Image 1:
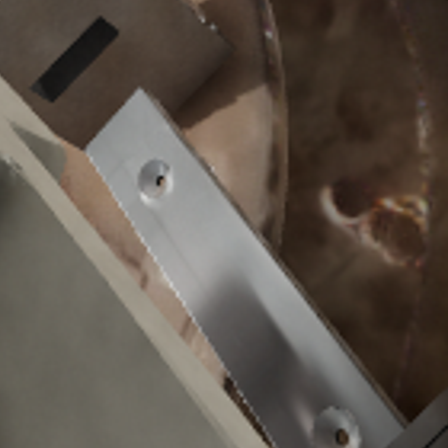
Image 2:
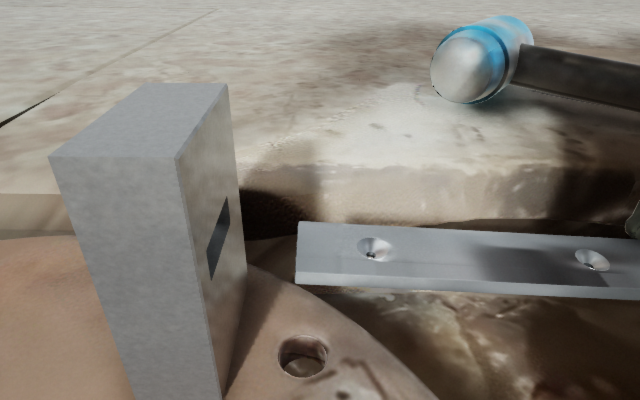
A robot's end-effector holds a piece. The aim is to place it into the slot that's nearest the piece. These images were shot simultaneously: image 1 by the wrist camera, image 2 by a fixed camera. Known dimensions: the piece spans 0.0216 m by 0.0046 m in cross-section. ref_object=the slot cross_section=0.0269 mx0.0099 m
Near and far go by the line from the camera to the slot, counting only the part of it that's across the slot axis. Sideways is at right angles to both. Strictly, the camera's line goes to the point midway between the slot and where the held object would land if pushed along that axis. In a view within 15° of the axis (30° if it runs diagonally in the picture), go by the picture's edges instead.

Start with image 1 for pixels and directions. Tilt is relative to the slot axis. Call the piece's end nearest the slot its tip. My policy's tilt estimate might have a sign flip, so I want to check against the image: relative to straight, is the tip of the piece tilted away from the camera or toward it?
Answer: The tip is tilted toward the camera.

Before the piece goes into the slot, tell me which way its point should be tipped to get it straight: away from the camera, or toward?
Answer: Away

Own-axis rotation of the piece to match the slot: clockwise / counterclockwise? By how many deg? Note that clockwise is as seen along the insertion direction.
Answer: 4 degrees clockwise

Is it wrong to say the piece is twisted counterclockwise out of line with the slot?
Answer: No

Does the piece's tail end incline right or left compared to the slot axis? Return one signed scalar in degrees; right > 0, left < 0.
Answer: 1

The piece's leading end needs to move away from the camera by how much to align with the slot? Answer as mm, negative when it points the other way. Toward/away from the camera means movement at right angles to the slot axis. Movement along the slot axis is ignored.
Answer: -5

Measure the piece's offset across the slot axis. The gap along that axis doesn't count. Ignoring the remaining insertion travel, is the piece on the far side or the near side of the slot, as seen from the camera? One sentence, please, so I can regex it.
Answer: It is on the far side.

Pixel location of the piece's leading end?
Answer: (117, 120)

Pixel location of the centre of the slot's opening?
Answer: (75, 60)

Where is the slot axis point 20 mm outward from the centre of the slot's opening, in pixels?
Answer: (107, 108)

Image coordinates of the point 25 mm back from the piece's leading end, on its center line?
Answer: (168, 193)

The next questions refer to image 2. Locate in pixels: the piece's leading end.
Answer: (296, 250)

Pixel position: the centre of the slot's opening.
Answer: (219, 235)

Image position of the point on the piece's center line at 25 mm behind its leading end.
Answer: (385, 254)

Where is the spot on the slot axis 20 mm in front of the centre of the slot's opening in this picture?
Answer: (292, 235)

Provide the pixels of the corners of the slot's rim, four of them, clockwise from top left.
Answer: (227, 194), (230, 222), (211, 282), (205, 251)

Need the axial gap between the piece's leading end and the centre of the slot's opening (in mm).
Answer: 21

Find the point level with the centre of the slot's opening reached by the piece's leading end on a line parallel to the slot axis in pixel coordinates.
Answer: (220, 249)

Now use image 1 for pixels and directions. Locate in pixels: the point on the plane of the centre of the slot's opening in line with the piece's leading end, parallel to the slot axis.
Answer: (83, 69)
